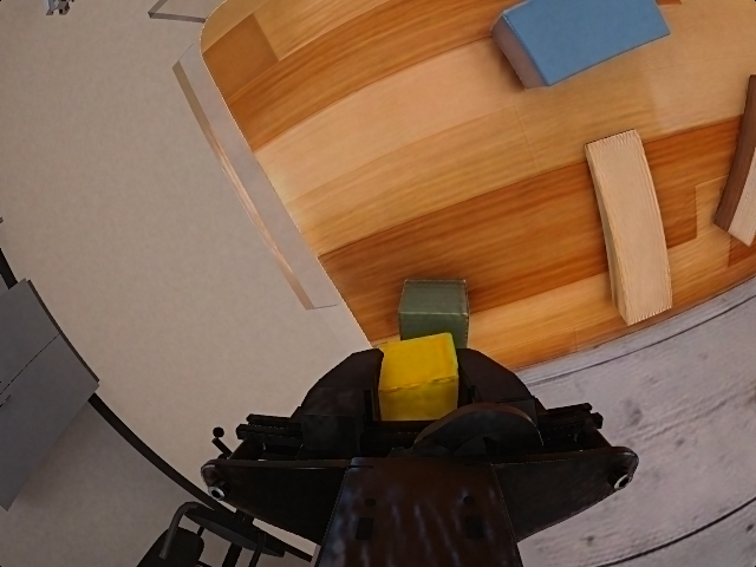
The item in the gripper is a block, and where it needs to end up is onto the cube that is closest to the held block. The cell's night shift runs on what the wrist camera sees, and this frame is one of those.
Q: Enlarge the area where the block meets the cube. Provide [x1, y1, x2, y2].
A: [320, 260, 520, 460]
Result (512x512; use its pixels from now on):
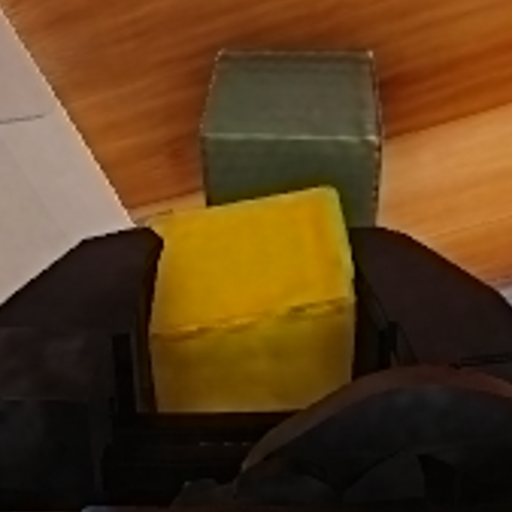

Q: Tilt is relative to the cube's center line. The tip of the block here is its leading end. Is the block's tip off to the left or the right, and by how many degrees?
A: The left, 5.4°

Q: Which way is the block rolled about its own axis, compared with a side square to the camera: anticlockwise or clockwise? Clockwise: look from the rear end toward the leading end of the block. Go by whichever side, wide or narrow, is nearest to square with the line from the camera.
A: anticlockwise

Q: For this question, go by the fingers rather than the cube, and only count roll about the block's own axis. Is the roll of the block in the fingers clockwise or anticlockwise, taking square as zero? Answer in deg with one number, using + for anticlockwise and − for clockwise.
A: 9.2

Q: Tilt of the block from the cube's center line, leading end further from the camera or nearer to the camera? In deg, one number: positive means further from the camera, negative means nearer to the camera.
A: 9.4

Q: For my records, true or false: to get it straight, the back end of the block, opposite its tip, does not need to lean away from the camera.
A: False

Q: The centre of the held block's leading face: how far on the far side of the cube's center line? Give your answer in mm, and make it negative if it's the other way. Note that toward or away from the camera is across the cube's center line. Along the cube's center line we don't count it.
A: 0.9

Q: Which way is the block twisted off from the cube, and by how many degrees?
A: Counterclockwise, 9.2°
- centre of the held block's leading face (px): [256, 275]
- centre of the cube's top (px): [290, 207]
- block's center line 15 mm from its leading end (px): [259, 337]
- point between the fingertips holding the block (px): [252, 308]
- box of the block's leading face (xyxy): [144, 180, 357, 356]
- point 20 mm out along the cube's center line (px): [285, 292]
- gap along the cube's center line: 16.0 mm
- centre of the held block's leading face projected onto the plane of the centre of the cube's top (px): [263, 209]
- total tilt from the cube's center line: 10.8 degrees
